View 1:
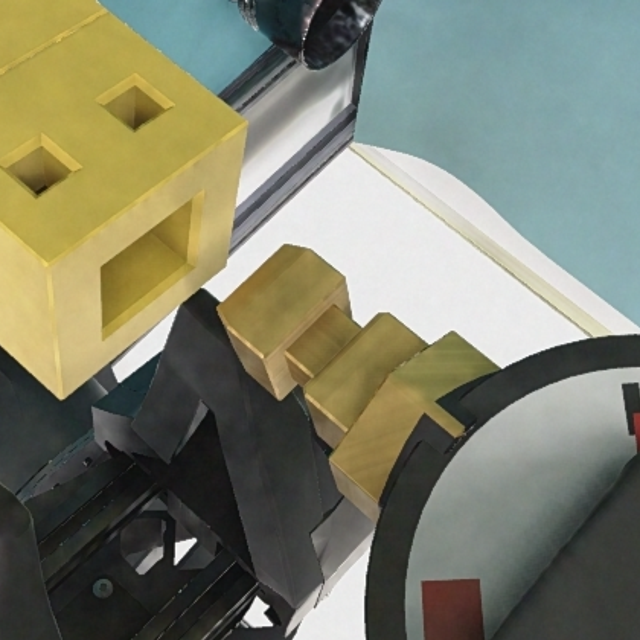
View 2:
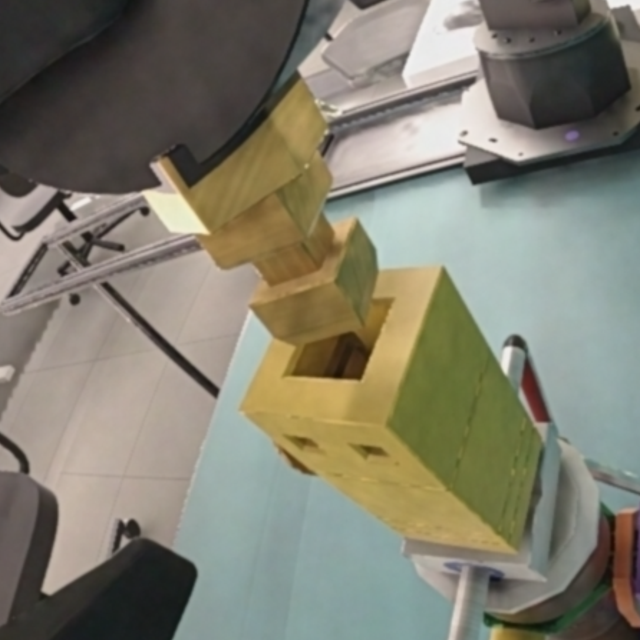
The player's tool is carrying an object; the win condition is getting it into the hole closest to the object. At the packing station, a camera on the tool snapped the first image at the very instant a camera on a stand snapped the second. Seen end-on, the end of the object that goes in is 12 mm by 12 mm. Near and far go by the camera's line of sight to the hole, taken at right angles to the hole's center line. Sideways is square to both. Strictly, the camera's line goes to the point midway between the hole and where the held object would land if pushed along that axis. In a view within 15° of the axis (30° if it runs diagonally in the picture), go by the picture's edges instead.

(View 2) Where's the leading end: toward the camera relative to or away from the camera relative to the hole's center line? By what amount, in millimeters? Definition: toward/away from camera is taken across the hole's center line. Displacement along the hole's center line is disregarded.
6.7 mm toward
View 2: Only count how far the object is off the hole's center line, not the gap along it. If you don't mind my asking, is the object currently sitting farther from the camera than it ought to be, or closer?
closer
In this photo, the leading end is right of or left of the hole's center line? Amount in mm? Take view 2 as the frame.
2.4 mm right
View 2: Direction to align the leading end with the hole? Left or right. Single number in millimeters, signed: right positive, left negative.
-2.4
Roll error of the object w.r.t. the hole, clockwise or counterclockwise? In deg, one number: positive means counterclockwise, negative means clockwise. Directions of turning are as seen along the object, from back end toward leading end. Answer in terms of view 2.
15
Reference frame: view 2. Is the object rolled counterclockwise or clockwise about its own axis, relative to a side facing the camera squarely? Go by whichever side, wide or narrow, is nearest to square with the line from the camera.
Clockwise
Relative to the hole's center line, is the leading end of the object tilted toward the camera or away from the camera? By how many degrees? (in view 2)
7 degrees toward
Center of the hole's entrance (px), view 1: (152,266)
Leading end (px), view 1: (257,295)
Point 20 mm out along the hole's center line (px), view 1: (294,389)
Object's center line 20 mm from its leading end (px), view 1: (395,412)
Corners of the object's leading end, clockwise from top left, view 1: (210,307), (286,235), (299,283), (230,350)
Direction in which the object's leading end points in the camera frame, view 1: [-0.73, -0.60, 0.33]
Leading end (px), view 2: (337,309)
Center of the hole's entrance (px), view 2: (337,338)
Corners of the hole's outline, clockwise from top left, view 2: (319,302), (391,300), (359,379), (285,375)
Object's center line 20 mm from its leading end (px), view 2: (247,177)
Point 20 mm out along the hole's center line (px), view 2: (257,239)
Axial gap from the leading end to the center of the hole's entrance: 9.1 mm
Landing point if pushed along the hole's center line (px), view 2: (371,352)
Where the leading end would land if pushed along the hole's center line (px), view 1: (196,243)
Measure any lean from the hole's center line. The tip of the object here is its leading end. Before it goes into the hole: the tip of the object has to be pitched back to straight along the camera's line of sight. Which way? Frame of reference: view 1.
Toward the lens
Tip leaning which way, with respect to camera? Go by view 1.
Away from the camera.
